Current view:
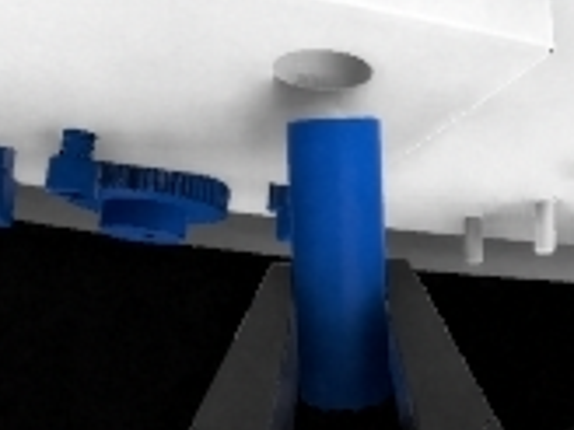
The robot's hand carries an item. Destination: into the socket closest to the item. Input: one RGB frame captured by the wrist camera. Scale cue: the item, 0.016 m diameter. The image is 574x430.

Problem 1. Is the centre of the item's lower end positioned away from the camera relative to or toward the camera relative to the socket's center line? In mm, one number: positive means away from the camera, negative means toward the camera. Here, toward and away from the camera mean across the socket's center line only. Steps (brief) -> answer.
Leading end at (332, 119), socket at (322, 71)
Gap along the axis ≈ 6.9 mm
Pushed straight in, it lands at (334, 81)
Its miss has a component of 9.4 px away from the camera
Scale that way ≈ 2.27 px/mm
Offset = 9.4 / 2.27 = 4.1 mm
=> 4.1
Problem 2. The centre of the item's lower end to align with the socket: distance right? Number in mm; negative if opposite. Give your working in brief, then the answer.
Leading end at (332, 119), socket at (322, 71)
Gap along the axis ≈ 6.9 mm
Pushed straight in, it lands at (334, 81)
Its miss has a component of 13.4 px right
Scale that way ≈ 5.86 px/mm
Offset = 13.4 / 5.86 = 2.3 mm
=> -2.3
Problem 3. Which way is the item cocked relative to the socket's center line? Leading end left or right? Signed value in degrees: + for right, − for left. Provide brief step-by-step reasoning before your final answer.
Leading end at (332, 119)
30 mm back along its center line: (340, 293)
If it were straight, that would be at (323, 296)
The difference has a component of 18.2 px right
At about 6.02 px/mm, that's 18.2 / 6.02 = 3.0 mm
Its back end leans asin(3.0 / 30) = 6° that way, so its leading end points left
=> -6
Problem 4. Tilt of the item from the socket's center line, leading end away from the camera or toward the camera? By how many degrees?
toward, 18 degrees
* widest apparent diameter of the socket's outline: 100 px
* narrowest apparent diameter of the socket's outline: 40 px
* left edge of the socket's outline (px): (271, 68)
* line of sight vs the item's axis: 88 degrees
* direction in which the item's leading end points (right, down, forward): [-0.04, -1.00, 0.00]
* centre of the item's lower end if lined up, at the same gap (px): (319, 110)
